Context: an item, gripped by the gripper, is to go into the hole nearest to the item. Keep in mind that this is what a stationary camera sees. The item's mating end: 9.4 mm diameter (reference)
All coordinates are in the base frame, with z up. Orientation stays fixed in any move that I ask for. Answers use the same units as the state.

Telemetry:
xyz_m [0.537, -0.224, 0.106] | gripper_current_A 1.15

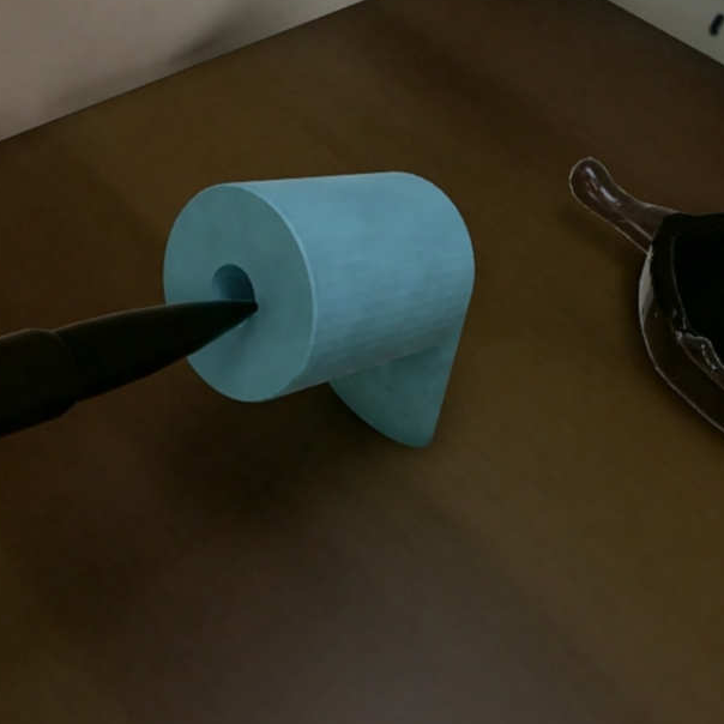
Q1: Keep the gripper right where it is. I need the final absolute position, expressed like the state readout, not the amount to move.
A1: [0.537, -0.224, 0.106]
